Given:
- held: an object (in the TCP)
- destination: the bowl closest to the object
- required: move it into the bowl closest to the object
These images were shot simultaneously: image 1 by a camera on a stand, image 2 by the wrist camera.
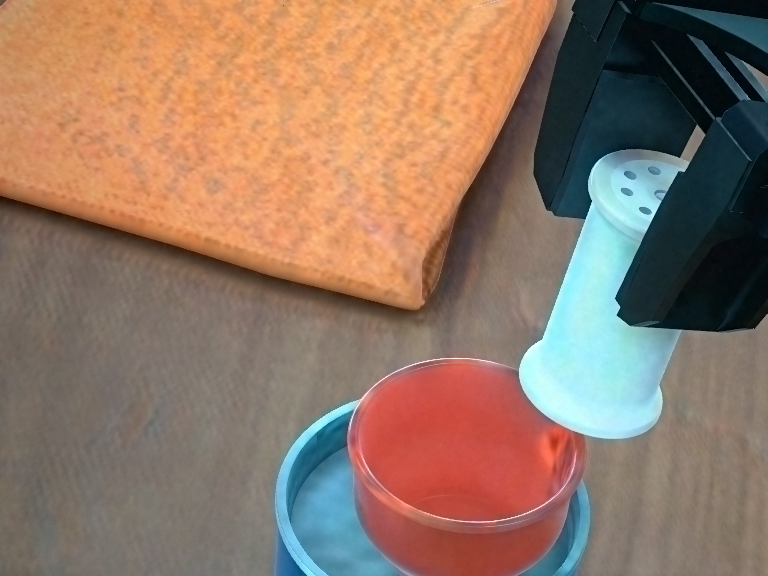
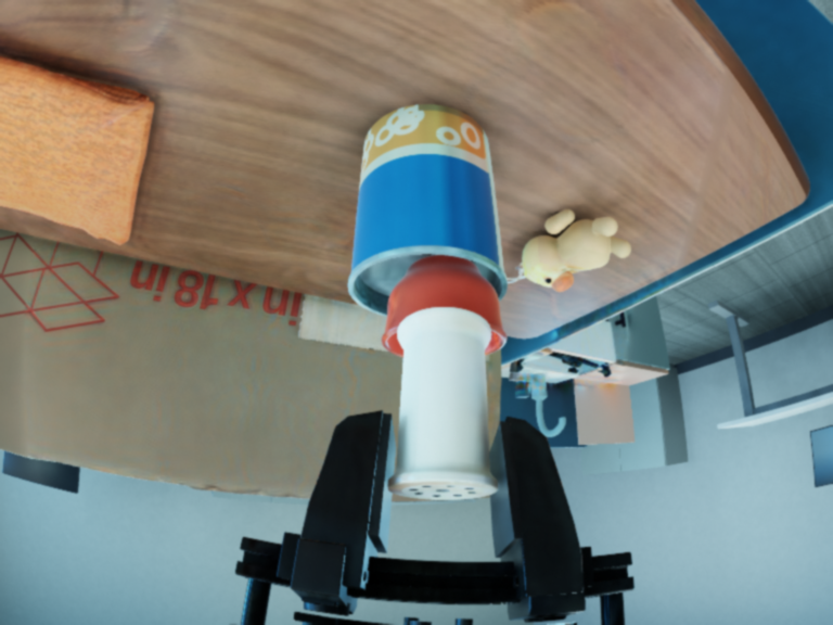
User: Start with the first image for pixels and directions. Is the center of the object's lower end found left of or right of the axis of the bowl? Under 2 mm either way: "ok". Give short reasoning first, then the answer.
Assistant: Leading end at x=589, y=390, bowl at x=467, y=439
Gap along the axis ≈ 4.9 mm
Pushed straight in, it lands at x=586, y=407
Its miss has a component of 112.6 px right
Scale that way ≈ 5.07 px/mm
Offset = 112.6 / 5.07 = 22.2 mm
Answer: right
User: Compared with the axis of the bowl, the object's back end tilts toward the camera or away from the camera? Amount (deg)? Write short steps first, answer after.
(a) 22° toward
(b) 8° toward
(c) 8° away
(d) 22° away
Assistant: If it were straight, the object would be seen about 46° from end-on
It's seen about 54° from end-on
Its back end leans 54 - 46 = 8° away from the camera, so its leading end points toward the camera
Answer: c
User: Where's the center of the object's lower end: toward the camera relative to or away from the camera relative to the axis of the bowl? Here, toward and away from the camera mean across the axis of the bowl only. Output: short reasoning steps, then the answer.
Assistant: The first image: leading end at x=589, y=390, bowl at x=467, y=439
The second image: leading end at x=444, y=333, bowl at x=444, y=344
Let g be the gap along the axis, d the offset away from the first image's camera, and s the offset to the right in the first image
s ≈ 22.2 mm
In the first image it looks 12.9 mm out along the axis: 0.7 g + 0.71 d - 0.02 s = 12.9
In the second image it looks -3.6 mm out along the axis: 0.95 g - 0.17 d - 0.26 s = -3.6
Solving: g = 4.8 mm, d = 14.1 mm
Answer: away
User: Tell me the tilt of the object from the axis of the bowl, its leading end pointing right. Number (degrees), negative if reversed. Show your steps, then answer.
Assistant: Leading end at x=589, y=390
10 mm back along its center line: x=604, y=352
If it were straight, that would be at x=595, y=354
The difference has a component of 8.3 px right
At about 5.12 px/mm, that's 8.3 / 5.12 = 1.6 mm
Its back end leans asin(1.6 / 10) = 9° that way, so its leading end points left
Answer: -9
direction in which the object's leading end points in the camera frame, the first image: [-0.25, 0.77, 0.58]
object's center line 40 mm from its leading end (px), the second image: x=443, y=459
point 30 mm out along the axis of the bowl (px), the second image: x=445, y=424
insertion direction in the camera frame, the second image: [0.01, -0.92, 0.39]
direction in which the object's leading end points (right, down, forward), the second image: [0.04, -0.82, 0.56]
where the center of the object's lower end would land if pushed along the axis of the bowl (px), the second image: x=444, y=318
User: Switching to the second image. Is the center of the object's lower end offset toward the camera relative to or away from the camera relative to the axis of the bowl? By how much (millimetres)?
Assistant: toward, 26.2 mm
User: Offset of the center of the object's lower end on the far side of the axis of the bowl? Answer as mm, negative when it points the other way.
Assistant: -26.2
